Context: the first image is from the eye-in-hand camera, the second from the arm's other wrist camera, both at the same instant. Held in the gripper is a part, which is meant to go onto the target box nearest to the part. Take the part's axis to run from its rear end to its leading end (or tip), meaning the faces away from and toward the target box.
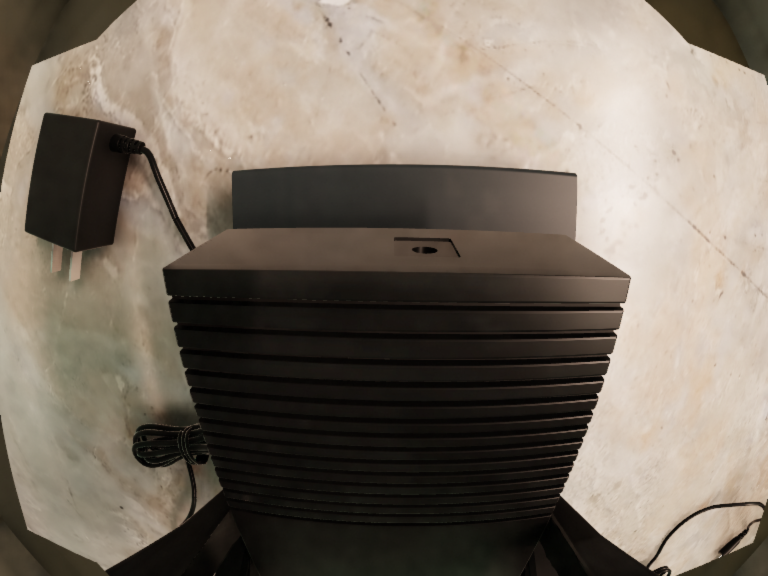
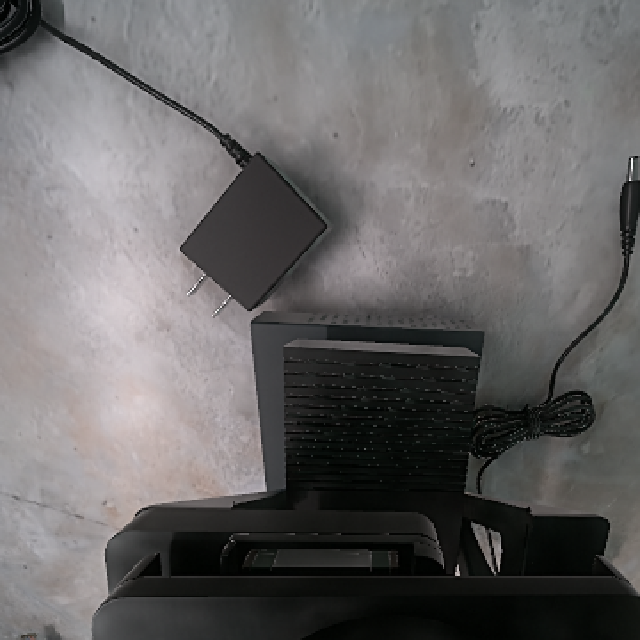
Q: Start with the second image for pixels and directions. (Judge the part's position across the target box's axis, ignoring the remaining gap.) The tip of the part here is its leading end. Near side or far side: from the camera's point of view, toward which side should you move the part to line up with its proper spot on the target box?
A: Far side
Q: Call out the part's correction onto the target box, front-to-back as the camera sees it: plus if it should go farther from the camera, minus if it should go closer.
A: +6.0 mm
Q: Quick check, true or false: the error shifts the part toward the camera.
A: True
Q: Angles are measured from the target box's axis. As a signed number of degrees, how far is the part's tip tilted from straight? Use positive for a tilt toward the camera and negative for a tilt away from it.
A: -9°
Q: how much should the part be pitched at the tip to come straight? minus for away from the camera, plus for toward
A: +9°
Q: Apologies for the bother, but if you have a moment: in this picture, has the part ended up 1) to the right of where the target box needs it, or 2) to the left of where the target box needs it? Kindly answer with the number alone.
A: 1
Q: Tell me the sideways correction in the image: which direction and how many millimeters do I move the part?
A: Left, 4.1 mm
